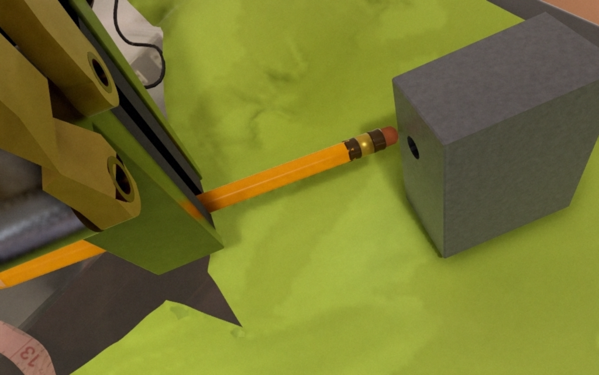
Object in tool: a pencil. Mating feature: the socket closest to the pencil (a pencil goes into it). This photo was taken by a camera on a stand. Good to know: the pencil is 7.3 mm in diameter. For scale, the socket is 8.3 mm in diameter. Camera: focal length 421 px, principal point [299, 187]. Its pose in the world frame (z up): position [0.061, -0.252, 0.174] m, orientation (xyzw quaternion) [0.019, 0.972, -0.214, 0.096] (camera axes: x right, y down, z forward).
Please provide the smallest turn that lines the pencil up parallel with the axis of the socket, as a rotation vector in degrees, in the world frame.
[-3, 7, -1]

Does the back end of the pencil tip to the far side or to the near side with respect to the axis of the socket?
near side

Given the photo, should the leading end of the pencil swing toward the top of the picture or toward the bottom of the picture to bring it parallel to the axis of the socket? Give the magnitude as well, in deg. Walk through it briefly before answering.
Leading end at [396, 133]
50 mm back along its center line: [252, 186]
If it were straight, that would be at [256, 193]
The difference has a component of 7.7 px toward the top of the picture
At about 3.09 px/mm, that's 7.7 / 3.09 = 2.5 mm
Its back end leans asin(2.5 / 50) = 3° that way, so its leading end points toward the bottom of the picture
So: up, 3°

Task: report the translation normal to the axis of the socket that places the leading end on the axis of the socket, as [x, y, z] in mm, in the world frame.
[-2.2, 5.9, -2.0]

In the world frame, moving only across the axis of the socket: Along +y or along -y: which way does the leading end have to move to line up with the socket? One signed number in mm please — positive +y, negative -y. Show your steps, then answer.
Move toward the bottom of the picture ≈ 6.5 mm, along [-0.31, 0.83, -0.46]
Move to the far side ≈ -1.1 mm, along [0.16, -0.43, -0.89]
y: 6.5 × 0.83 + -1.1 × -0.43 = 5.9 mm
So: 5.9

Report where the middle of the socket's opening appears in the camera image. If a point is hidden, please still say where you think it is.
[413, 147]

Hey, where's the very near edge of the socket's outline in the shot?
[416, 146]

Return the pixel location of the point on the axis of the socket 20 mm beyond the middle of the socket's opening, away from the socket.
[356, 171]

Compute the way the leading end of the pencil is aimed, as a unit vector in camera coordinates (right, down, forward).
[0.93, -0.35, 0.10]

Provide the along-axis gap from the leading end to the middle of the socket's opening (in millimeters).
3.0 mm

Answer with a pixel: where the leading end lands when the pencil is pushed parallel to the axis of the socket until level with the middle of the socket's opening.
[404, 129]

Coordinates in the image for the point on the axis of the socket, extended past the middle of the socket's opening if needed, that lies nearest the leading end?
[404, 151]
